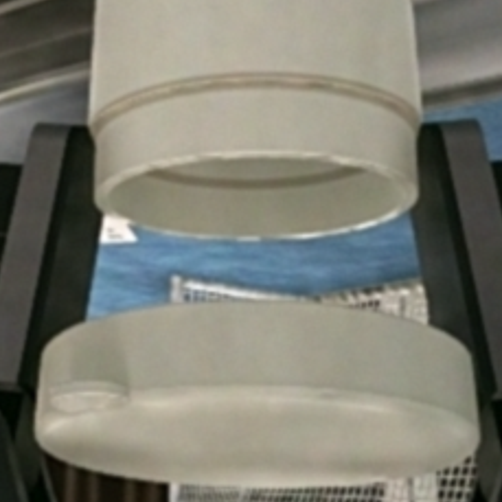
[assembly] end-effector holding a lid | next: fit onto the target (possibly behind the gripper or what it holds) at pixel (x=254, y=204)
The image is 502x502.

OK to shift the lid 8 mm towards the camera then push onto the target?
Not yet. That move goes the wrong way. Swing the lid's rear end 10 degrees away from the camera, pivoting on its leading end. Move the lid 8 mm away from the camera. Then slide it straight on.

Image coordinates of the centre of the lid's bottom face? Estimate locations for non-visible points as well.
(253, 369)

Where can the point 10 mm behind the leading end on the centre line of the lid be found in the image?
(253, 450)

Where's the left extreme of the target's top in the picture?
(94, 206)

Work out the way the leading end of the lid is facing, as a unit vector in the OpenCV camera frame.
[0.03, -0.90, 0.43]

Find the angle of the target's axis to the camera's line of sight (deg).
75 degrees

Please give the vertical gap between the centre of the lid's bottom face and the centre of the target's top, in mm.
24 mm

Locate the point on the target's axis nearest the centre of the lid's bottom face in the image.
(256, 375)

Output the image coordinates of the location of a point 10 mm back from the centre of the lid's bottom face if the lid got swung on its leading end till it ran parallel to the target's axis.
(254, 451)

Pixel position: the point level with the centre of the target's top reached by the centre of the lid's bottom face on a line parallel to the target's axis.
(251, 187)

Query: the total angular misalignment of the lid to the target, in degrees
10 degrees
